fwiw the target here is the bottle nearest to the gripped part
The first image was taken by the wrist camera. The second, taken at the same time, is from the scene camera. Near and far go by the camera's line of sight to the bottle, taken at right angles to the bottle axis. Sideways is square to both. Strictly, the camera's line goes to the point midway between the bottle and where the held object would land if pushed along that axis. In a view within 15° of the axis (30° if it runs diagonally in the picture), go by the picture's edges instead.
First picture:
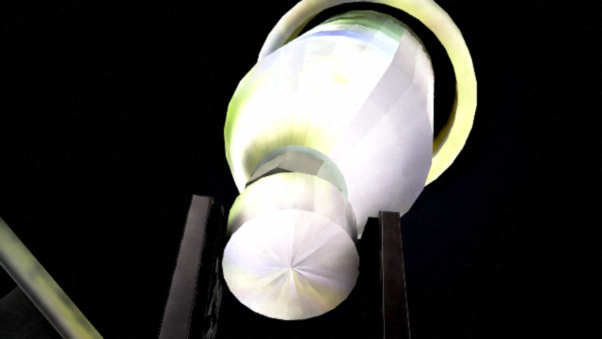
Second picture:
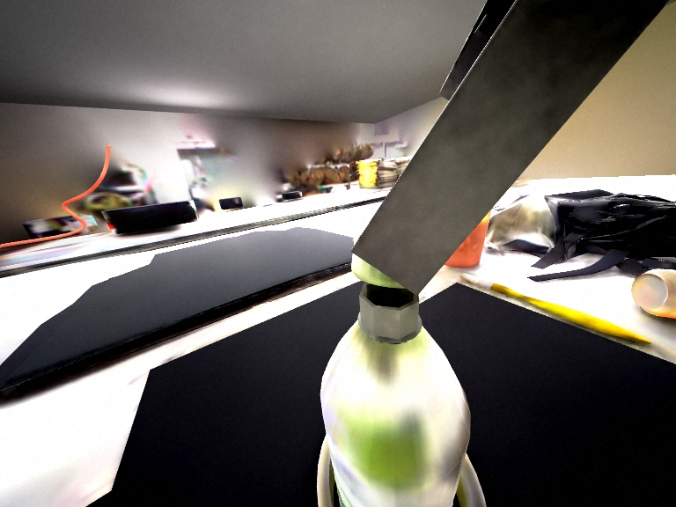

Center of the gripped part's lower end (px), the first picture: (292, 223)
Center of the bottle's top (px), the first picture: (285, 214)
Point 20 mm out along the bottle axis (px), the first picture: (262, 254)
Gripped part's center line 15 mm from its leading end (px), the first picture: (291, 263)
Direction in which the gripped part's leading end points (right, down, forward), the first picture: [0.00, -0.47, 0.88]
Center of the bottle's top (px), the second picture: (389, 292)
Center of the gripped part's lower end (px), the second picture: (386, 276)
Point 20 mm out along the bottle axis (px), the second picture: (389, 244)
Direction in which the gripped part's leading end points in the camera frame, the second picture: [-0.07, 0.98, 0.17]
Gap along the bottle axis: 5.2 mm
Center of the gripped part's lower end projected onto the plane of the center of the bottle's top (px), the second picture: (386, 288)
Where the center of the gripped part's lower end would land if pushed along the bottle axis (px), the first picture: (297, 213)
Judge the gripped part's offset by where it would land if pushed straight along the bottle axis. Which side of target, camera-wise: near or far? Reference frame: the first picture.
Near.
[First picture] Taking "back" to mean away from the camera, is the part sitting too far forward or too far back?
too far forward
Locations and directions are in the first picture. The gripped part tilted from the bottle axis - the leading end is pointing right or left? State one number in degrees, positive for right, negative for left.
-14
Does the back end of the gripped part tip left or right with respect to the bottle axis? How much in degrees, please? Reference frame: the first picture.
Right, 14 degrees
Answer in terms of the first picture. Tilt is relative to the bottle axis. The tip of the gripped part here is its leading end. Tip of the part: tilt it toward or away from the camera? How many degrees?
Away, 2°
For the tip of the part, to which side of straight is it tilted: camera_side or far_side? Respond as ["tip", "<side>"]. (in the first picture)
["tip", "camera_side"]
